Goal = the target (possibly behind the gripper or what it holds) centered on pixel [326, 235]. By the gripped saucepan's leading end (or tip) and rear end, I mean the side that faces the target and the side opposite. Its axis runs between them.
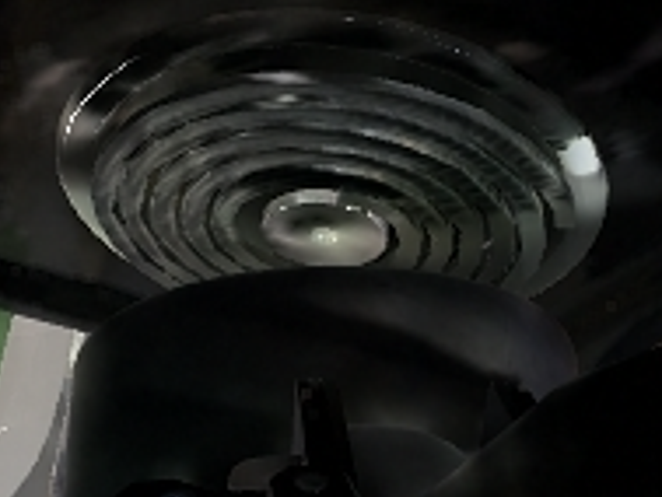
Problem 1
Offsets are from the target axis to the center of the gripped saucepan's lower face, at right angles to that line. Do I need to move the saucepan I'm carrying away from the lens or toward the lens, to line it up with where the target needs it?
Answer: I need to move it toward the lens.
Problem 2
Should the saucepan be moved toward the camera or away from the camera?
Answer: toward the camera
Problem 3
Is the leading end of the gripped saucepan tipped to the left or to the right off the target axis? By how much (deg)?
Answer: Left, 8 degrees
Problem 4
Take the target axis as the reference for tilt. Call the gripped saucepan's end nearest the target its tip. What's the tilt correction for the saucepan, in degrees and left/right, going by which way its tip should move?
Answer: 8° right
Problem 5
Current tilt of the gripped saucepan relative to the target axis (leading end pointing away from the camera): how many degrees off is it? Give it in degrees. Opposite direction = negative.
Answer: -4
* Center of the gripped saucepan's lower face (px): (324, 353)
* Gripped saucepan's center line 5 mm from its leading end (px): (324, 366)
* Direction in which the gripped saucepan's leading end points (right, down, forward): [0.01, -0.93, 0.37]
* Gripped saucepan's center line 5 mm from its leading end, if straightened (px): (322, 366)
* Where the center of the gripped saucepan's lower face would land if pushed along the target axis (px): (335, 253)
